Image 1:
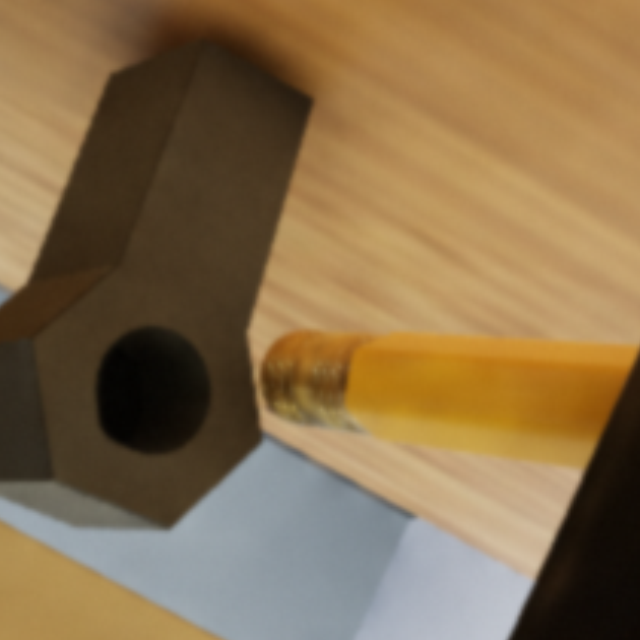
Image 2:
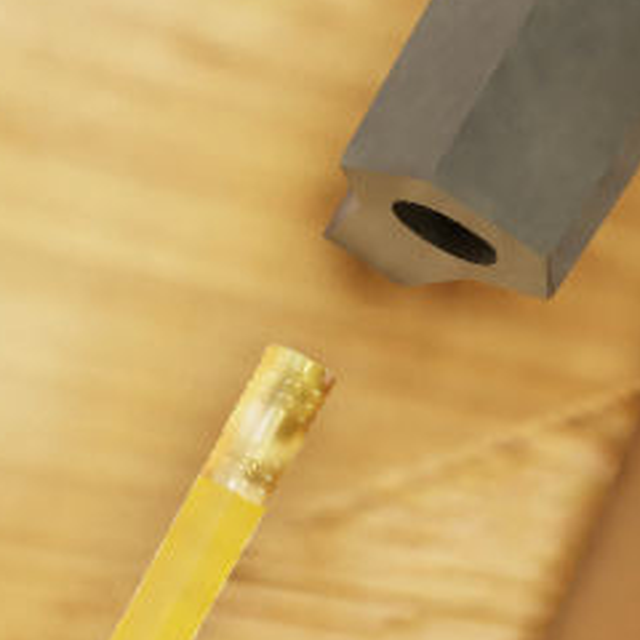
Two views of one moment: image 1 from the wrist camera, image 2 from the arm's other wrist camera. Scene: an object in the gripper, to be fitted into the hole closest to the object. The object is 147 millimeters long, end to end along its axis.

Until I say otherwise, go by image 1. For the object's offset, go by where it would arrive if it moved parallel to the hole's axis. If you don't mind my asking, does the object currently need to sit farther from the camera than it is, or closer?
closer
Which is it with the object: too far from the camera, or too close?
Too far from the camera, 5.0 mm.
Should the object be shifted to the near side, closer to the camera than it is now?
Yes
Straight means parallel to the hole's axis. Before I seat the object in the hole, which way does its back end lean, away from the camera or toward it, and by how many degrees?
Toward the camera, by 4 degrees.
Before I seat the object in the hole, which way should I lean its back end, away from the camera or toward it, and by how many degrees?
Away from the camera, by 4 degrees.
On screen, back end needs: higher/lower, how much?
Higher, 5°
